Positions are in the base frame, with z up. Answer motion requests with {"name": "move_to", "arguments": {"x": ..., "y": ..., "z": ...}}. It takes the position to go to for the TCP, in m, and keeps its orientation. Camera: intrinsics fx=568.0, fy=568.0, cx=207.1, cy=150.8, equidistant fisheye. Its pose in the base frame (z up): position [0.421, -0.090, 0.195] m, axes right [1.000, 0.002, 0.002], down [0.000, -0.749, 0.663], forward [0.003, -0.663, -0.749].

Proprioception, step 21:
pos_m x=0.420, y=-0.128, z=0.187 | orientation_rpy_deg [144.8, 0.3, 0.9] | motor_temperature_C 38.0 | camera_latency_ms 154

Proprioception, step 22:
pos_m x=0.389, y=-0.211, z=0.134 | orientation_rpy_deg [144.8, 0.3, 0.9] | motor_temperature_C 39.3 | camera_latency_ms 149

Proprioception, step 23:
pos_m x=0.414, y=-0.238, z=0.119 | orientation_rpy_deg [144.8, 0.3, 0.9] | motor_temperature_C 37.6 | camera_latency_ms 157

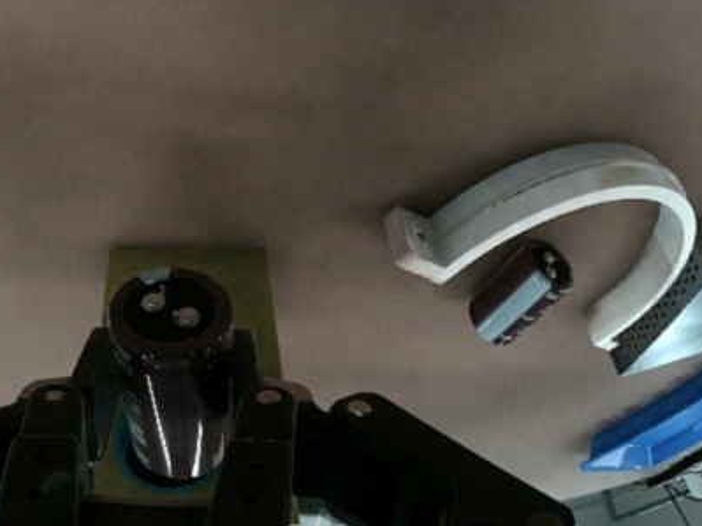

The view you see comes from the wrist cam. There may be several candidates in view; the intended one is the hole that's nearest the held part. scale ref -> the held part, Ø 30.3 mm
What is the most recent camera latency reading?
157 ms
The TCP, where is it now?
x=0.414, y=-0.238, z=0.119
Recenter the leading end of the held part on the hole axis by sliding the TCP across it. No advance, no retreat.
{"name": "move_to", "arguments": {"x": 0.410, "y": -0.238, "z": 0.118}}
